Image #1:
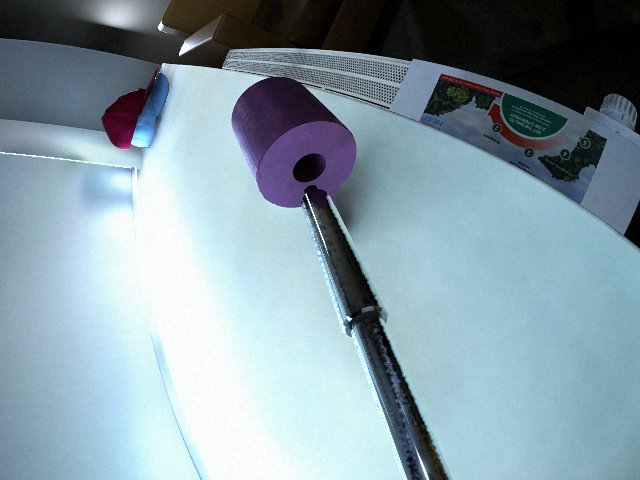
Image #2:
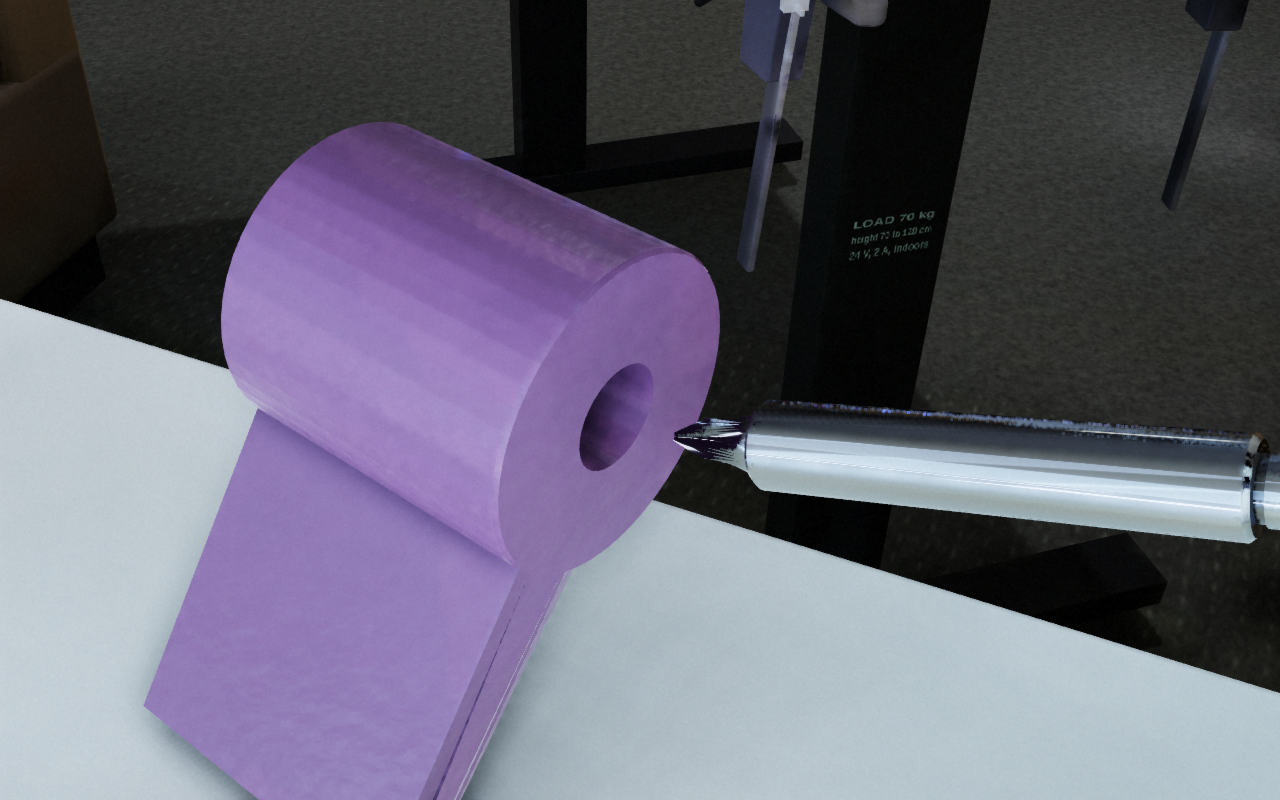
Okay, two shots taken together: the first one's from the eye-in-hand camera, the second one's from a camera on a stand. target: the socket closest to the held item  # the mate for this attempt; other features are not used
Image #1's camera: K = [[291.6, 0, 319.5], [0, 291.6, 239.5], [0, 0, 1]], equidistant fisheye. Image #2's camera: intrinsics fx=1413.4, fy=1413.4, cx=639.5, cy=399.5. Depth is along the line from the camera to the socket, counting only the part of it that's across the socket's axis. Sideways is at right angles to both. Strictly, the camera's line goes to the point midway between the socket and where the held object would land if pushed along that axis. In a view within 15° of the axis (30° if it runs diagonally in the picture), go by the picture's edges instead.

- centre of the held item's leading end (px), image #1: [309, 186]
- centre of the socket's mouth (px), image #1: [309, 168]
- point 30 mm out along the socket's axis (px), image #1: [348, 226]
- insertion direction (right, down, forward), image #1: [-0.42, -0.74, 0.53]
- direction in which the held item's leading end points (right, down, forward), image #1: [-0.21, -0.58, 0.78]
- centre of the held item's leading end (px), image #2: [675, 436]
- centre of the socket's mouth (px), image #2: [617, 417]
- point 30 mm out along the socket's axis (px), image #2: [842, 537]
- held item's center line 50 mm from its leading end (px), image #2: [1151, 478]
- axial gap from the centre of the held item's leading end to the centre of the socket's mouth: 10 mm
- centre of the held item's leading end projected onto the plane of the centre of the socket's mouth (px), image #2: [606, 400]
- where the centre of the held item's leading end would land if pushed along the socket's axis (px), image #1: [299, 170]

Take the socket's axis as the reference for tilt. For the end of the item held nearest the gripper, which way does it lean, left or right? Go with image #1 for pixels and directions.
left

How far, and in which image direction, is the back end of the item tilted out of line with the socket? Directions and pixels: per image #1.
4° to the left

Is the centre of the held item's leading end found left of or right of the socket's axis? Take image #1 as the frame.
left

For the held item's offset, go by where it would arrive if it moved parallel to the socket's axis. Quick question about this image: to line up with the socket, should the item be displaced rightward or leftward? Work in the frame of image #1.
It should be displaced rightward.

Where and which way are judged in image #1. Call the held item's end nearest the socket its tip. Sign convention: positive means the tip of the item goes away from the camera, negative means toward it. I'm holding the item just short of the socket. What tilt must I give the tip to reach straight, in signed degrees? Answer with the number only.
-21

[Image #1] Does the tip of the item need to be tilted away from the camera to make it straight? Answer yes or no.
no

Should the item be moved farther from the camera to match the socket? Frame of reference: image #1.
Yes
